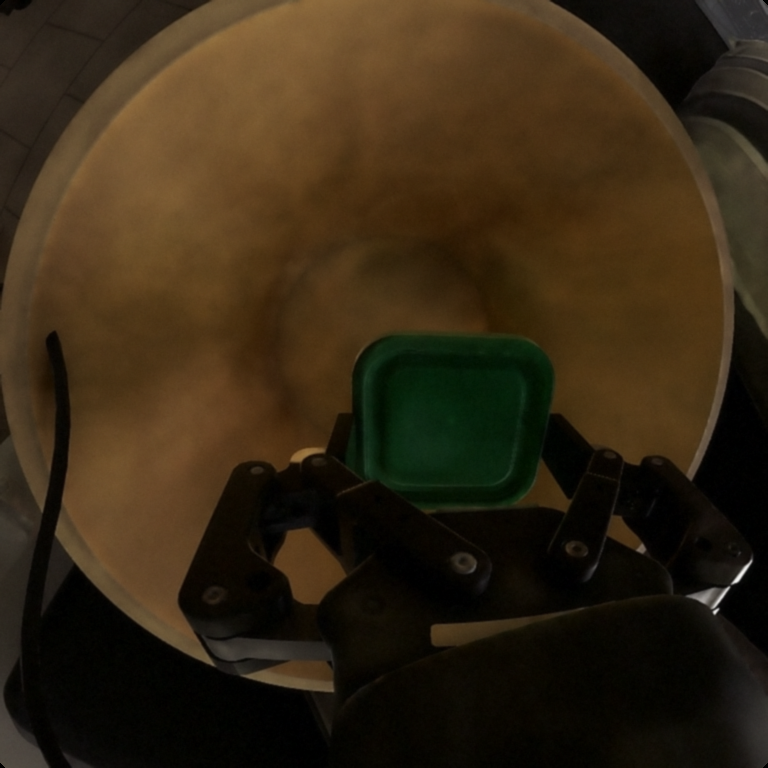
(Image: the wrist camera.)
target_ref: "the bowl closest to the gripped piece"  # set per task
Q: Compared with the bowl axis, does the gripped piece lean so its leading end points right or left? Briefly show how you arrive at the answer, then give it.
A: Leading end at [450, 424]
10 mm back along its center line: [453, 434]
If it were straight, that would be at [458, 433]
The difference has a component of 5.0 px left
At about 2.26 px/mm, that's 5.0 / 2.26 = 2.2 mm
Its tail end leans asin(2.2 / 10) = 13° that way, so its leading end points right
Final answer: right
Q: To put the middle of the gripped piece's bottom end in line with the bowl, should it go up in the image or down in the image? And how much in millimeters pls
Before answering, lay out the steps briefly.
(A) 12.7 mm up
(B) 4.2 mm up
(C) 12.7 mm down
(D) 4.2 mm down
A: Leading end at [450, 424], bowl at [432, 389]
Gap along the axis ≈ 11.1 mm
Pushed straight in, it lands at [442, 415]
Its miss has a component of 26.1 px down in the image
Scale that way ≈ 2.06 px/mm
Offset = 26.1 / 2.06 = 12.7 mm
Final answer: A
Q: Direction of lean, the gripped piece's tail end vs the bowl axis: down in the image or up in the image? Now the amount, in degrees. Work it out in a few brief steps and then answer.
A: Leading end at [450, 424]
10 mm back along its center line: [453, 434]
If it were straight, that would be at [458, 433]
The difference has a component of 0.9 px down in the image
At about 2.19 px/mm, that's 0.9 / 2.19 = 0.4 mm
Its tail end leans asin(0.4 / 10) = 2° that way, so its leading end points up in the image
Final answer: 2° down
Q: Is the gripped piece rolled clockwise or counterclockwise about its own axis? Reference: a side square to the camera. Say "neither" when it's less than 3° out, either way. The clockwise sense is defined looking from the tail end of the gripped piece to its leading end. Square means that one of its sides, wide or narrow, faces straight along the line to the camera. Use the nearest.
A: clockwise
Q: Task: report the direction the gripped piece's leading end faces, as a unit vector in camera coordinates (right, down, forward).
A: [0.06, -0.33, 0.94]
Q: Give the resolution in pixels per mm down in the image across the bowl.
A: 2.1
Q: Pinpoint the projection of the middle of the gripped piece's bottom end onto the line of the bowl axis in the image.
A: [440, 397]
